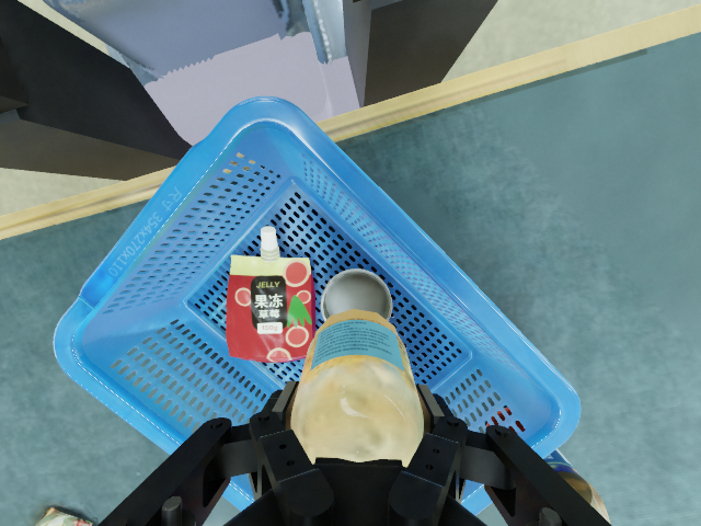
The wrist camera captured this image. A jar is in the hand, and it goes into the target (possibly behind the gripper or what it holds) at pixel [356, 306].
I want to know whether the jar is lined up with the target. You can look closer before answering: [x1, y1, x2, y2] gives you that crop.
[230, 220, 490, 480]
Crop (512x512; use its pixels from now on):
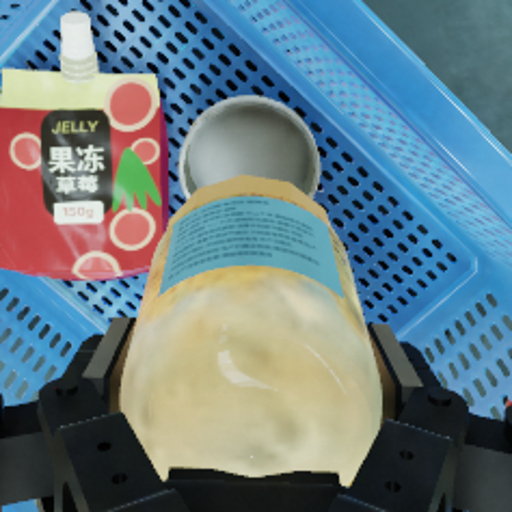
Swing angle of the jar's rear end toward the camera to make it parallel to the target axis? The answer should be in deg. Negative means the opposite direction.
8
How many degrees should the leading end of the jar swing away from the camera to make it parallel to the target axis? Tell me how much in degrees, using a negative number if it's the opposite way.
8
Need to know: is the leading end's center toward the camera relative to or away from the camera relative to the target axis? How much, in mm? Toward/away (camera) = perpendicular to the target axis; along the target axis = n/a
Away, 3.7 mm
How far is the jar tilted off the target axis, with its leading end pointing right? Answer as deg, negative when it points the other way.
0
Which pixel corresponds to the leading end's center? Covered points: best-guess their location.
[250, 253]
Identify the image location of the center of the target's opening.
[249, 169]
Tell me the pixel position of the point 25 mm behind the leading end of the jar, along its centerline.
[250, 300]
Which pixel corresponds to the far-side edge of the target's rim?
[249, 231]
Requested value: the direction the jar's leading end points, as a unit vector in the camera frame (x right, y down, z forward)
[0.02, -0.32, 0.95]
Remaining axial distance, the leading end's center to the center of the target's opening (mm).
Unclear at this size: probably 52 to 82 mm. A closer look would help.
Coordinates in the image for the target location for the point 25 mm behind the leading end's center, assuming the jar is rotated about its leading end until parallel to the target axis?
[250, 291]
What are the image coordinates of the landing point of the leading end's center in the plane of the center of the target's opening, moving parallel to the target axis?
[249, 177]
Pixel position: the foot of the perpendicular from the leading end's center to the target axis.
[249, 243]
